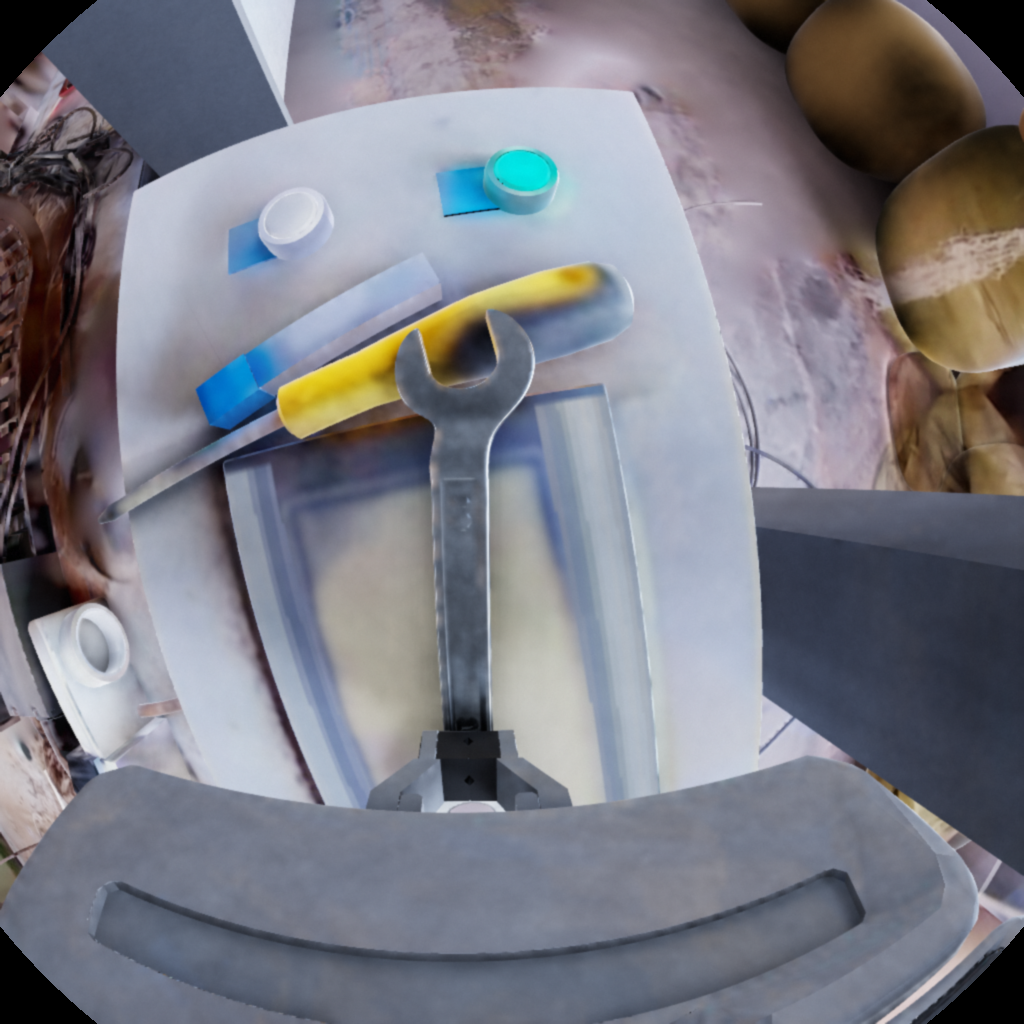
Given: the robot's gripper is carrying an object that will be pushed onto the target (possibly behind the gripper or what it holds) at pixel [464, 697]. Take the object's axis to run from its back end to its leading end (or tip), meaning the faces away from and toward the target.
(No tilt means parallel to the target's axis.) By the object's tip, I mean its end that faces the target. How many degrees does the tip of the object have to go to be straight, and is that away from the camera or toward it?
4°, away from the camera
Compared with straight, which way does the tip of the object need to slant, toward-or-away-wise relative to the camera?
Away from the camera
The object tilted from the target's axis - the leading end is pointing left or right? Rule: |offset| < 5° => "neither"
neither
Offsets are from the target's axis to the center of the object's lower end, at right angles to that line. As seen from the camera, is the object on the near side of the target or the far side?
near
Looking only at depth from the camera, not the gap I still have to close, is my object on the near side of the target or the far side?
It's on the near side.
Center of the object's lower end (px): [467, 618]
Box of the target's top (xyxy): [219, 380, 663, 890]
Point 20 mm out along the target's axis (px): [464, 725]
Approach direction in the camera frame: [-0.10, -0.06, 0.99]
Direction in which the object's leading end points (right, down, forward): [-0.08, -0.13, 0.99]
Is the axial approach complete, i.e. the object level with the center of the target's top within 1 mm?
No
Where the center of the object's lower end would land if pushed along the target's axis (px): [467, 604]
